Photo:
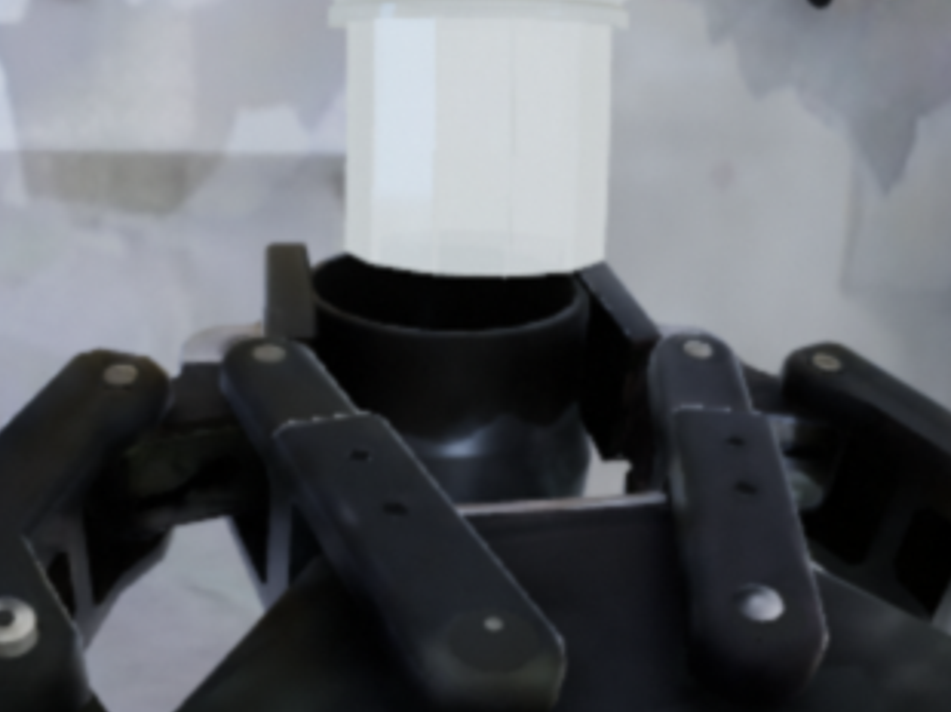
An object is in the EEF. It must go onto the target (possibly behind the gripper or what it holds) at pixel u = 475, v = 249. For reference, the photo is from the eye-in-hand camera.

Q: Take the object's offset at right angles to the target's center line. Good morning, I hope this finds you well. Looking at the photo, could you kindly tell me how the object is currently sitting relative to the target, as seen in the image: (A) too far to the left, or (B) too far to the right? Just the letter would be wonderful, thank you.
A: A

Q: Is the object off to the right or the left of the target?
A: It's off to the left.

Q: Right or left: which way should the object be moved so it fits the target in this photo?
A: right

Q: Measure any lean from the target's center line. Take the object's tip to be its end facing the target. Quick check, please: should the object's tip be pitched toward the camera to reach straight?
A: No
